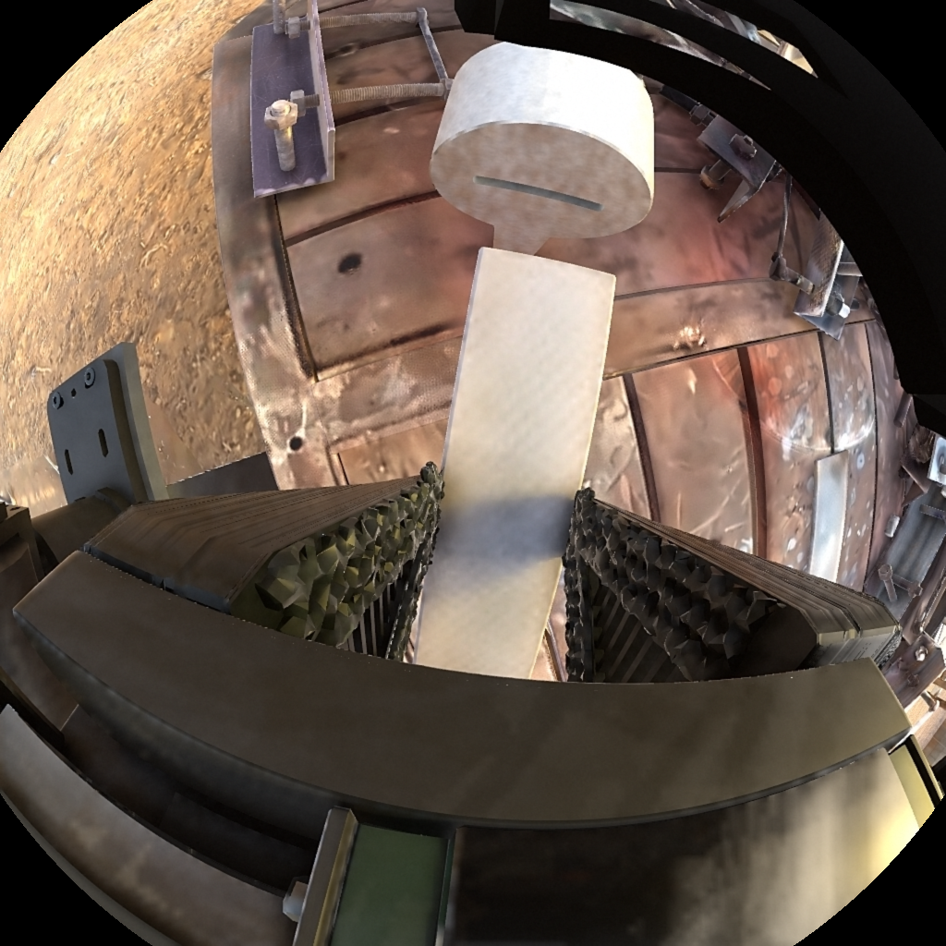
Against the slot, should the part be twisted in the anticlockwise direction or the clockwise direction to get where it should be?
clockwise

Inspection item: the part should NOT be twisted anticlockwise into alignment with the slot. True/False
True

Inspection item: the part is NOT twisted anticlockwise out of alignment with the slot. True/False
False

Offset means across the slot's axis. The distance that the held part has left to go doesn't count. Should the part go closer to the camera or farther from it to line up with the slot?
Farther

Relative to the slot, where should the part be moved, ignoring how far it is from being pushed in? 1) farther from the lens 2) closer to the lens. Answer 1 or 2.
1

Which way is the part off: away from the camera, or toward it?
toward

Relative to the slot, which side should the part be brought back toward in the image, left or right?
Left

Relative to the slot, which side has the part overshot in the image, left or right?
Right
